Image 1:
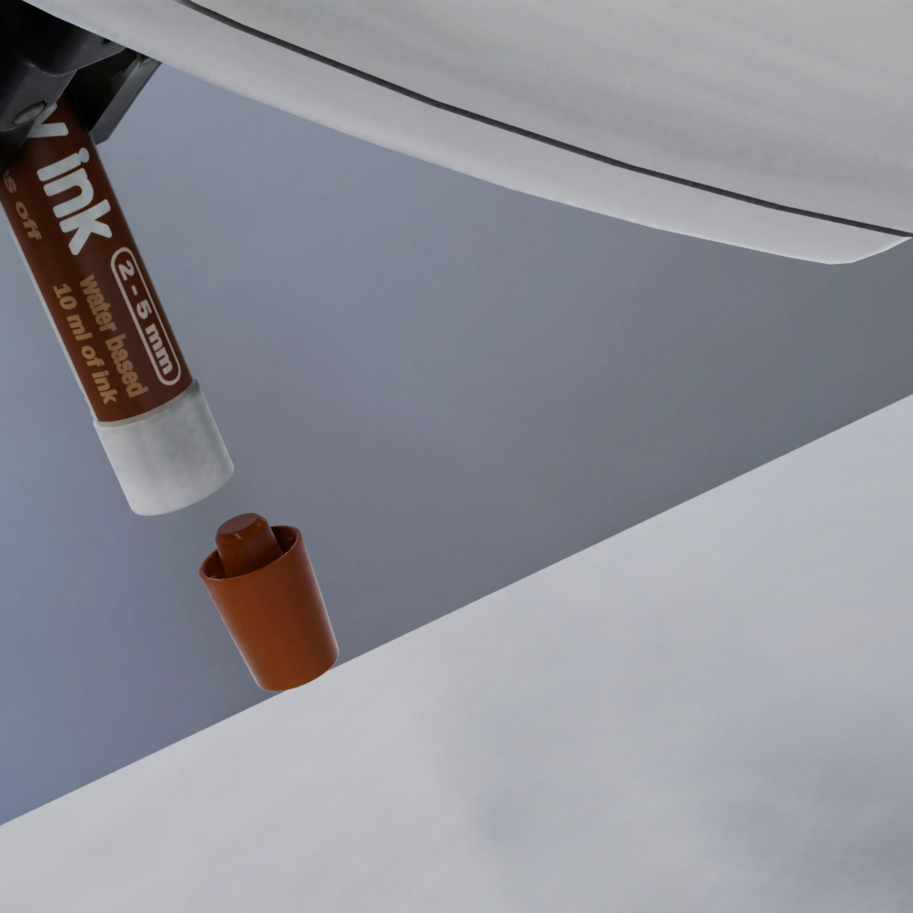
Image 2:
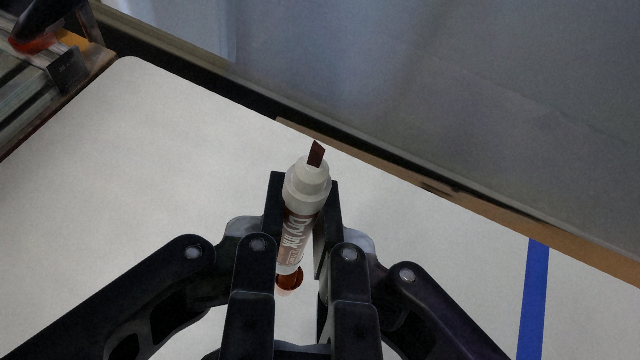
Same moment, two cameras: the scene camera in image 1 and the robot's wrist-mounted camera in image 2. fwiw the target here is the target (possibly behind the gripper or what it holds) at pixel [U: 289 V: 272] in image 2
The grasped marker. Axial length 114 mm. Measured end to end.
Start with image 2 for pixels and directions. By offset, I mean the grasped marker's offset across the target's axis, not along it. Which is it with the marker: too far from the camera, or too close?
Too far from the camera, 3 mm.

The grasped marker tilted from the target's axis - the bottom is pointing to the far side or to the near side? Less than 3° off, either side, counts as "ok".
ok

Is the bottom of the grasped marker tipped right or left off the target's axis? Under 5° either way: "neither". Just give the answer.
neither
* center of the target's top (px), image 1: (237, 523)
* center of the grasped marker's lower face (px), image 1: (183, 488)
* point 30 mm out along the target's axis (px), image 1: (168, 360)
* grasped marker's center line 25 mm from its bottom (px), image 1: (124, 352)
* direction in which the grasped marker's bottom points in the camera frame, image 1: [0.32, 0.87, 0.37]
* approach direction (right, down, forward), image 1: [0.32, 0.87, 0.36]
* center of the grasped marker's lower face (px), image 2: (284, 259)
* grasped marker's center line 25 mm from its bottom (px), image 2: (289, 244)
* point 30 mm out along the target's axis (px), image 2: (296, 255)
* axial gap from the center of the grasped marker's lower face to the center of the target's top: 0.008 m
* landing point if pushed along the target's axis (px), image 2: (282, 263)
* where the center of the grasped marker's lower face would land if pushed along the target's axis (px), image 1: (202, 532)

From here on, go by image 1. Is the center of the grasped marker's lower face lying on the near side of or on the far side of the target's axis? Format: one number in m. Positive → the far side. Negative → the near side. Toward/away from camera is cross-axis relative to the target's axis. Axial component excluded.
+0.003
